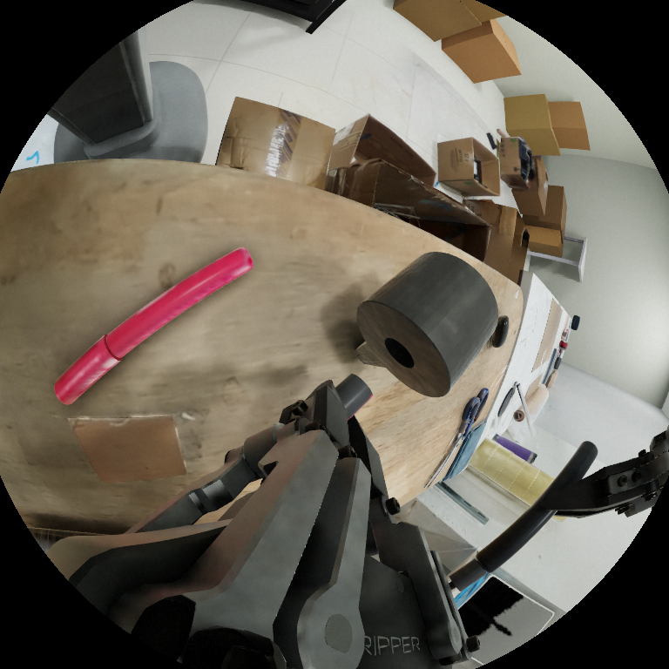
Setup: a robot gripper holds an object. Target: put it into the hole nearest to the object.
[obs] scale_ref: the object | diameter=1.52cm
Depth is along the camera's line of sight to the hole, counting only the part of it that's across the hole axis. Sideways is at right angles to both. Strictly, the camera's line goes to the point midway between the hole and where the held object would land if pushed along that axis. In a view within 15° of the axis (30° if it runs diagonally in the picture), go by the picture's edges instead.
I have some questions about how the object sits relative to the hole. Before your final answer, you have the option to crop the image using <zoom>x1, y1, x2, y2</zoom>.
<zoom>320, 310, 450, 440</zoom>
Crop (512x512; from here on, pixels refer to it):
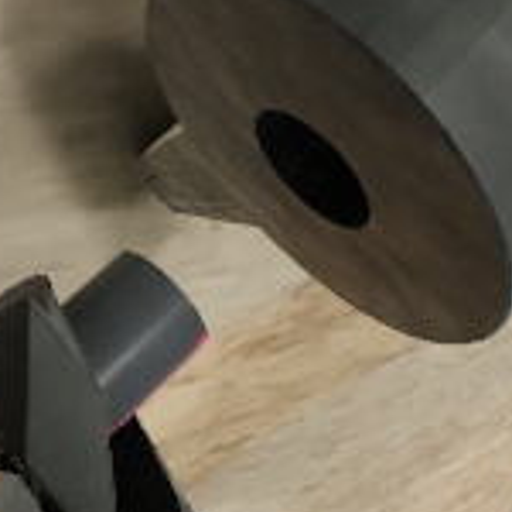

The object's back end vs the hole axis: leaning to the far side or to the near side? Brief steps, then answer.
If it were straight, the object would be seen about 78° from end-on
It's seen about 72° from end-on
Its back end leans 78 - 72 = 6° to the near side, so its leading end points to the far side
=> near side

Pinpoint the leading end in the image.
(162, 298)

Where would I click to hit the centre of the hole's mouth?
(310, 170)

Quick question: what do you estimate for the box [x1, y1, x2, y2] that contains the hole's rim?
[255, 109, 369, 228]

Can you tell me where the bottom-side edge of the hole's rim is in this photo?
(364, 227)

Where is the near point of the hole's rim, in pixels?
(334, 147)

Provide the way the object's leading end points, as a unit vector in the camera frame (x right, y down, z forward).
[0.73, -0.59, 0.36]

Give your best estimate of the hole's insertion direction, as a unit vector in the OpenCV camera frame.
[0.75, -0.62, 0.26]

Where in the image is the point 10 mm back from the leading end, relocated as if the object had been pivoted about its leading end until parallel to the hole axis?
(101, 354)

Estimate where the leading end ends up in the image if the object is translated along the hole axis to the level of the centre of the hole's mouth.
(312, 156)
